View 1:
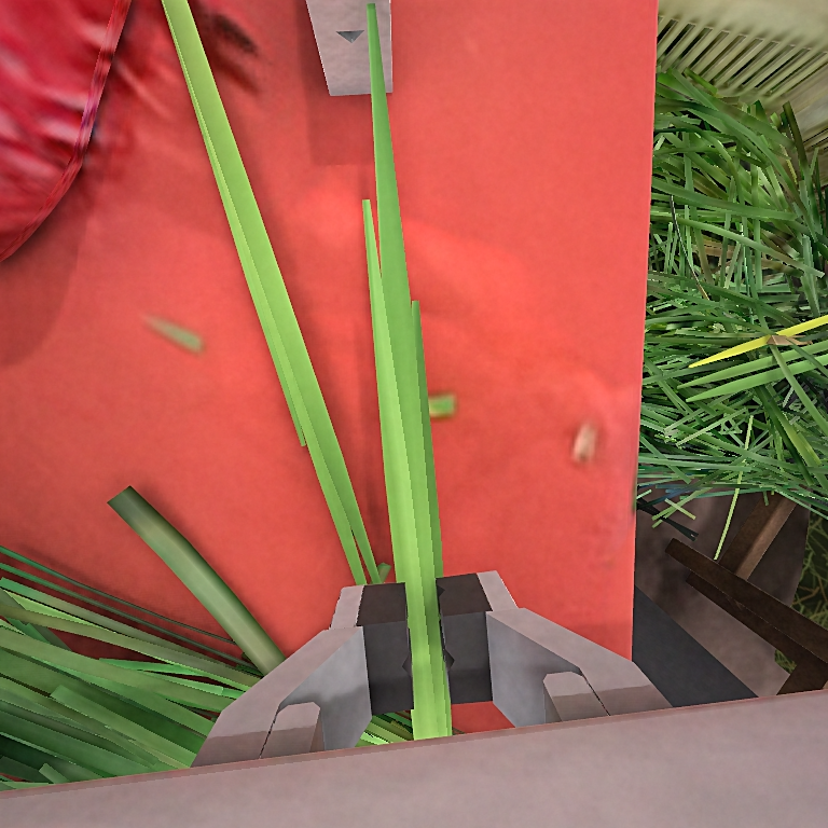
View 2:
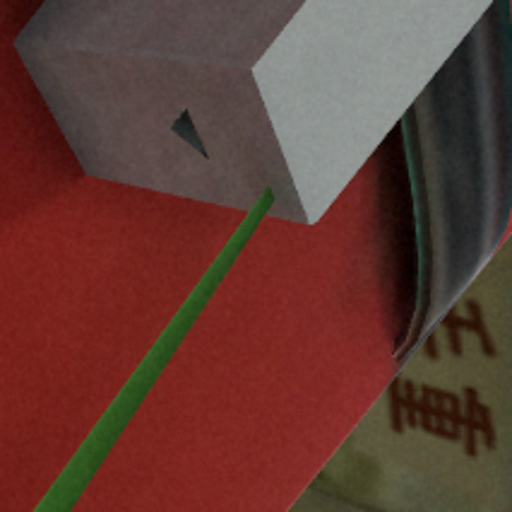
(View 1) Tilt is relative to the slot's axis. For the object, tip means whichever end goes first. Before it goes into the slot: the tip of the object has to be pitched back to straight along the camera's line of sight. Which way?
Toward the lens

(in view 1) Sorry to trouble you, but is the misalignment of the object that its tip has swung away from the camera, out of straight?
Yes

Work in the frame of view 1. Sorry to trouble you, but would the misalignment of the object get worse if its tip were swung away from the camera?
Yes

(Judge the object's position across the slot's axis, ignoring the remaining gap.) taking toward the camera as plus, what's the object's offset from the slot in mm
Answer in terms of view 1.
+8 mm

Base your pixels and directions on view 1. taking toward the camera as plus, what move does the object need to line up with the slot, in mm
-8 mm

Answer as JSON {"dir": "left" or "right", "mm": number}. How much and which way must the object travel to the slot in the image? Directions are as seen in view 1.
{"dir": "left", "mm": 5}

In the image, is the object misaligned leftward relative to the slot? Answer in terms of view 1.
No

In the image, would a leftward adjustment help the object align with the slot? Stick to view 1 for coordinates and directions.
Yes
